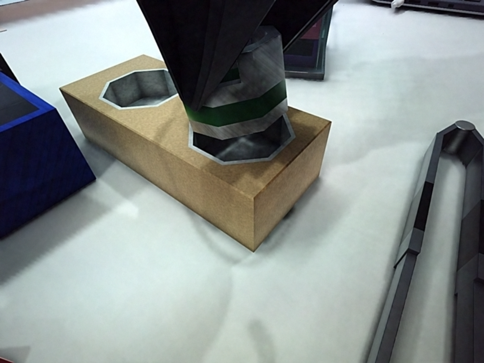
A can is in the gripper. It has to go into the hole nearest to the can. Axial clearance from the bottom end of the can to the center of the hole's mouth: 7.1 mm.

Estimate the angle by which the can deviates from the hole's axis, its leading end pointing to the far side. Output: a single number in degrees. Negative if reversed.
-5.5

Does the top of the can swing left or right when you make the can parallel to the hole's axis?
right

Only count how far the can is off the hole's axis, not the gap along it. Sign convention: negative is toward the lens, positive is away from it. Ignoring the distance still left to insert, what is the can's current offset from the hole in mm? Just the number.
3

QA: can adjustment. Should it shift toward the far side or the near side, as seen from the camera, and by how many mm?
Near side, 3 mm

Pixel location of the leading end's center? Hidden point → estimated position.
(238, 112)

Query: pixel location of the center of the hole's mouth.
(240, 128)

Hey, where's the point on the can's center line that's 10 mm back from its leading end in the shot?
(233, 91)

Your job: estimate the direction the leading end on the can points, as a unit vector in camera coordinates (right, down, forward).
[0.19, 0.75, 0.64]

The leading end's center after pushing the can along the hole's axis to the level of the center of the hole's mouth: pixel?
(239, 125)

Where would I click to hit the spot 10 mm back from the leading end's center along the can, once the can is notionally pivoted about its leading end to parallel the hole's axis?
(237, 91)
